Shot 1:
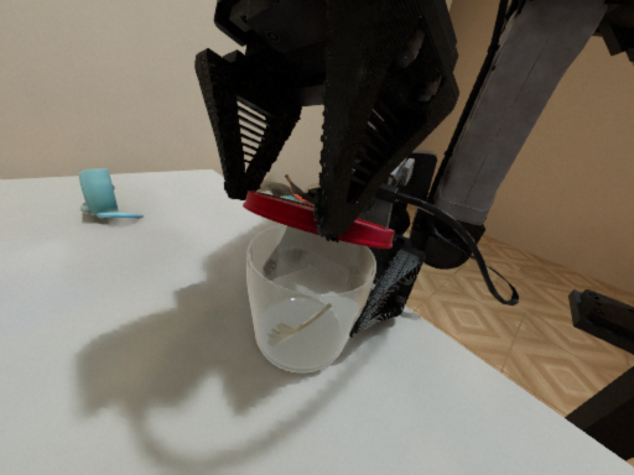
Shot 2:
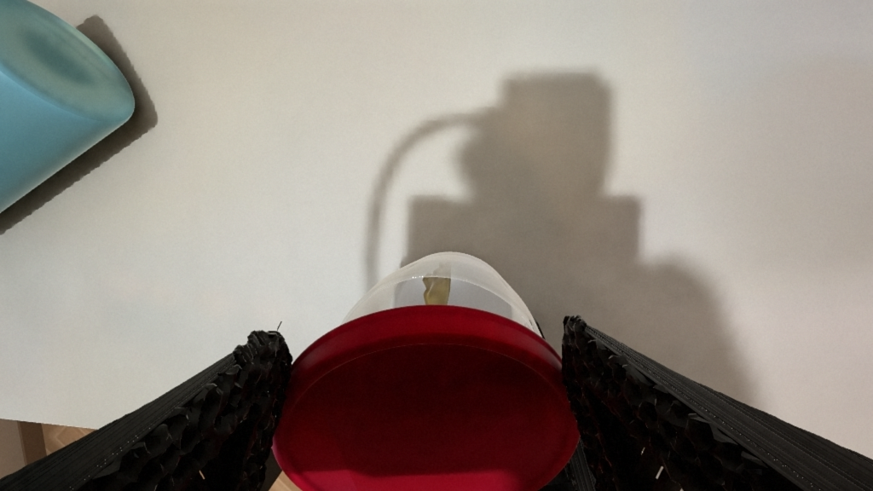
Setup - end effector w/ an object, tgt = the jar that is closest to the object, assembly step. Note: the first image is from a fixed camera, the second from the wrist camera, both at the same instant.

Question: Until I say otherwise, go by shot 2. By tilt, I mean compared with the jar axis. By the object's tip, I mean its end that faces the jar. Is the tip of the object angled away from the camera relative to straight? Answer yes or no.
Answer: no

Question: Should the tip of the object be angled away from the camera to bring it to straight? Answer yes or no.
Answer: yes

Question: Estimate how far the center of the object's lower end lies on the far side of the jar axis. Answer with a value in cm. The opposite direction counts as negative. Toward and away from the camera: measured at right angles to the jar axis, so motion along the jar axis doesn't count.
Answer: 0.03

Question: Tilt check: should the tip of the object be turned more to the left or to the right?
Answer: right

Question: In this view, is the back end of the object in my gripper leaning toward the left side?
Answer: No
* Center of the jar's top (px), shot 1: [313, 250]
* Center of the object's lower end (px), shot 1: [318, 224]
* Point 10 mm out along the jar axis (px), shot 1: [315, 238]
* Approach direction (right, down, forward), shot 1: [-0.14, 0.86, 0.49]
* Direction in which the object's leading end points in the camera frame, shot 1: [-0.27, 0.95, 0.15]
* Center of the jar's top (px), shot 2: [436, 385]
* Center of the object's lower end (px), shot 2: [428, 419]
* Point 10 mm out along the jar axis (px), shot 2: [433, 399]
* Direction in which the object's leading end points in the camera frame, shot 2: [-0.05, -0.47, 0.88]
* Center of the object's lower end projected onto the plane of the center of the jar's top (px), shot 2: [435, 385]
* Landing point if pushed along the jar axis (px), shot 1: [313, 250]
